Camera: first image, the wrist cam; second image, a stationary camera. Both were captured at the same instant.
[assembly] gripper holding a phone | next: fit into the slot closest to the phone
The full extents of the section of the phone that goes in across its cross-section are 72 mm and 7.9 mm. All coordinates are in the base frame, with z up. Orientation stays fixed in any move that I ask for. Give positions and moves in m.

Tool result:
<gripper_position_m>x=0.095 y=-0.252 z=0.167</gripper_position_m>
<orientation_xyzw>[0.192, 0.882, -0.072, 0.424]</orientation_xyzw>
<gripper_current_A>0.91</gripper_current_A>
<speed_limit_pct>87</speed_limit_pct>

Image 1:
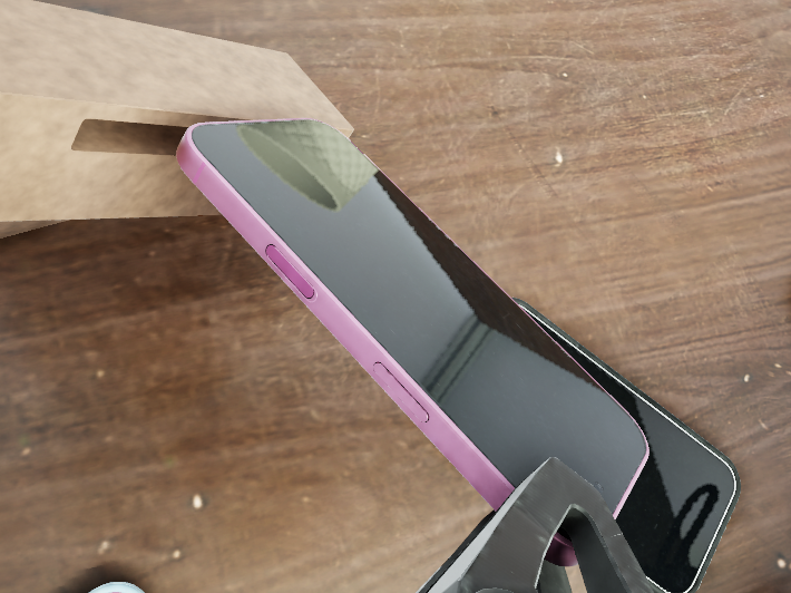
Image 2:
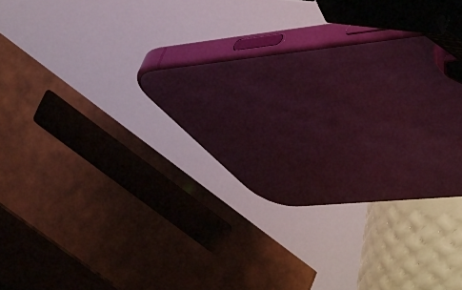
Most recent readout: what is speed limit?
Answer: 87%

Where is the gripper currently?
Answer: x=0.095 y=-0.252 z=0.167

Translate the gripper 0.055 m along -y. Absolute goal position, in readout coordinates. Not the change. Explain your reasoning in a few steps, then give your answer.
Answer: Now at x=0.095 y=-0.252 z=0.167
Move by x=0.000 y=-0.055 z=0.000
x: 0.095 + 0.000 = 0.095
y: -0.252 - 0.055 = -0.307
z: 0.167 + 0.000 = 0.167
Final answer: x=0.095 y=-0.307 z=0.167
